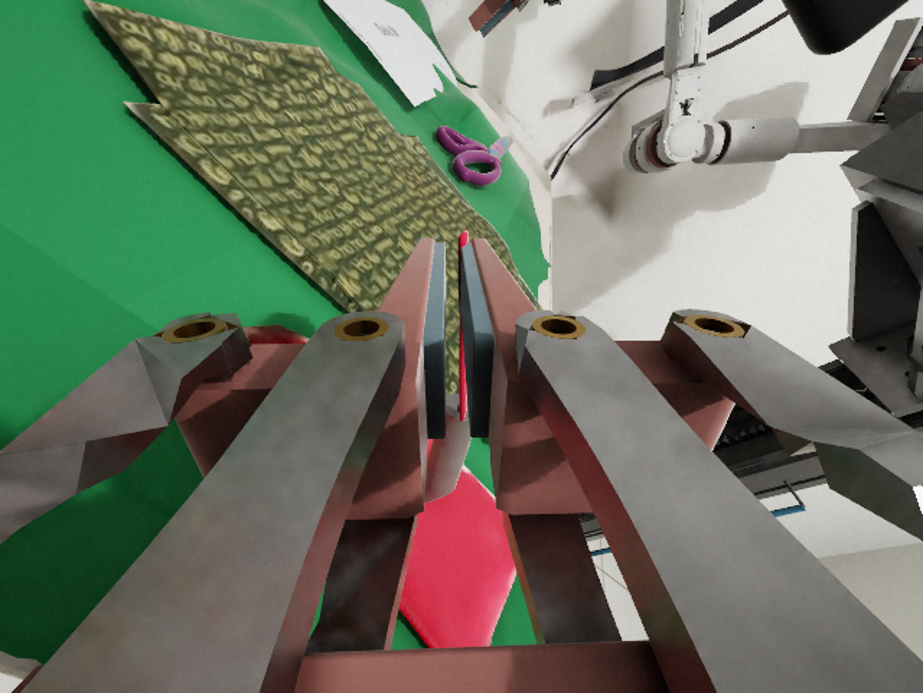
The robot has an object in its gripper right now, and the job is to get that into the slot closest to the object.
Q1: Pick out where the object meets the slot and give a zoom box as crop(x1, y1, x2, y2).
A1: crop(380, 310, 530, 460)
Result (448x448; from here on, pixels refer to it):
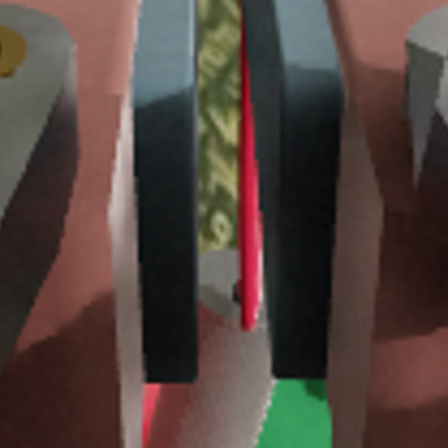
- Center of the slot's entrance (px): (245, 284)
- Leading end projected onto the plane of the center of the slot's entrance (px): (247, 328)
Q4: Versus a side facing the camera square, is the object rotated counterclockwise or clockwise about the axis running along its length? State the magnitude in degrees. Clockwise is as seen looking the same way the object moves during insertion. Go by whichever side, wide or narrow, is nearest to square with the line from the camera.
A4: Hard to tell from this view: somewhere between 26° clockwise and 2° counterclockwise. A closer look or another angle would help.
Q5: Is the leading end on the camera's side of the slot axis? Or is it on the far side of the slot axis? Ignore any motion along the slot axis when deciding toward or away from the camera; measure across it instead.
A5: Camera's side
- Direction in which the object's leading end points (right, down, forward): [0.00, 0.91, 0.41]
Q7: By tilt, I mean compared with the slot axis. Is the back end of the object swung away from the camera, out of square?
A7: Yes
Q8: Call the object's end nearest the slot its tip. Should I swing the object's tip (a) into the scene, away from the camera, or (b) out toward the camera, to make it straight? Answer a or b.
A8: a
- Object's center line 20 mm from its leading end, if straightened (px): (292, 179)
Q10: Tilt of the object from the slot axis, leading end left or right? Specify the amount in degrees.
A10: Right, 13°
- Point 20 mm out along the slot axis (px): (283, 152)
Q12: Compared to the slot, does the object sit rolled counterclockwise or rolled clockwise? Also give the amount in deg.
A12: Hard to tell from this view: somewhere between 11° clockwise and 18° counterclockwise. A closer look or another angle would help.
